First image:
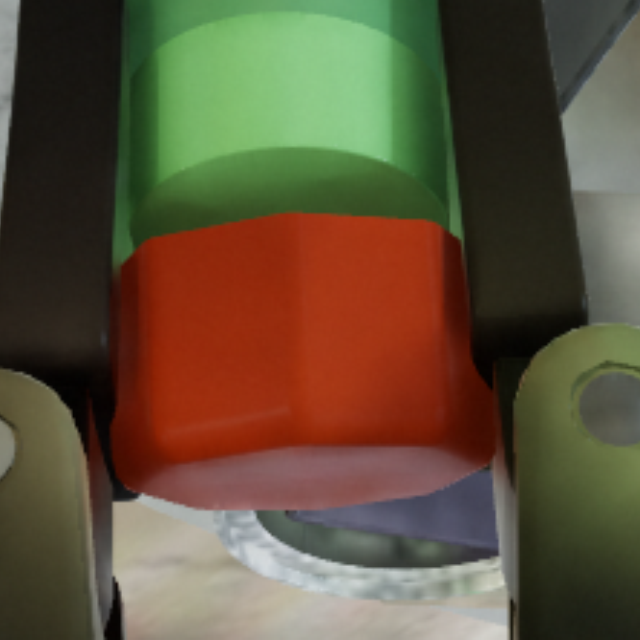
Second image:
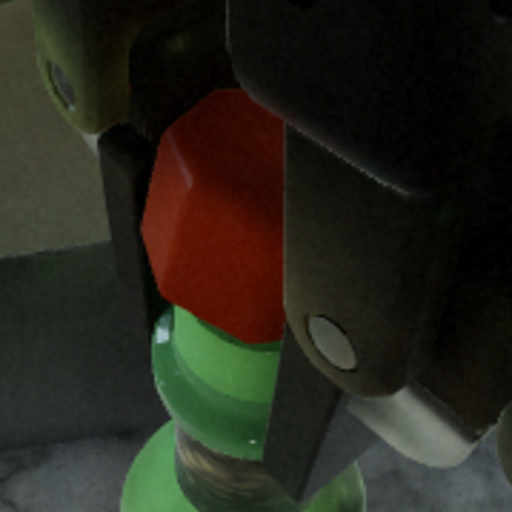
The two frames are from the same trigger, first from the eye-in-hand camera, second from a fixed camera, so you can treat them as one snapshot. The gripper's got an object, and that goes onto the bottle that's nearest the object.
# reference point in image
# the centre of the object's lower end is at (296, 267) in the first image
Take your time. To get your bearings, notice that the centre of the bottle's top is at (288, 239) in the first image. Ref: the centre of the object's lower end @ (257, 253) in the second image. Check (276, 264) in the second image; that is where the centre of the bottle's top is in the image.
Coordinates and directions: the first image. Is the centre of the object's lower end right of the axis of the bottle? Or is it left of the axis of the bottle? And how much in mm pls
0.4 mm right
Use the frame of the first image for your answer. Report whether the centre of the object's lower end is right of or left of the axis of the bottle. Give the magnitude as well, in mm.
0.4 mm right
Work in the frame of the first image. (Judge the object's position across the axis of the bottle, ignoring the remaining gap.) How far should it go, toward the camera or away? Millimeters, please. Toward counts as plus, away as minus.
-2.4 mm
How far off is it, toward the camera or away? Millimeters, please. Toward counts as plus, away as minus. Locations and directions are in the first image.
+2.4 mm
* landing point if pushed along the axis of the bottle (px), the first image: (294, 219)
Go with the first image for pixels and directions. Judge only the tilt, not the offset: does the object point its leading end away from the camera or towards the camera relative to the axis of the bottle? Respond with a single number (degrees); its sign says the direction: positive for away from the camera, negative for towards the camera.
-16
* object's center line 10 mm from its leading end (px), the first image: (304, 423)
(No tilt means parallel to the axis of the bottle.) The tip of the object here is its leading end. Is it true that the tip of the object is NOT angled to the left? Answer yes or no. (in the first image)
no
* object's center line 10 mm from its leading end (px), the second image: (282, 178)
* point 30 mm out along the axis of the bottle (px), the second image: (296, 46)
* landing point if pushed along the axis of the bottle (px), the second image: (256, 273)
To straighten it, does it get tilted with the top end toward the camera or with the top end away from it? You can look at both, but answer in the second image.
Top toward
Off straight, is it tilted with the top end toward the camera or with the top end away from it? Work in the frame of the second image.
Top away
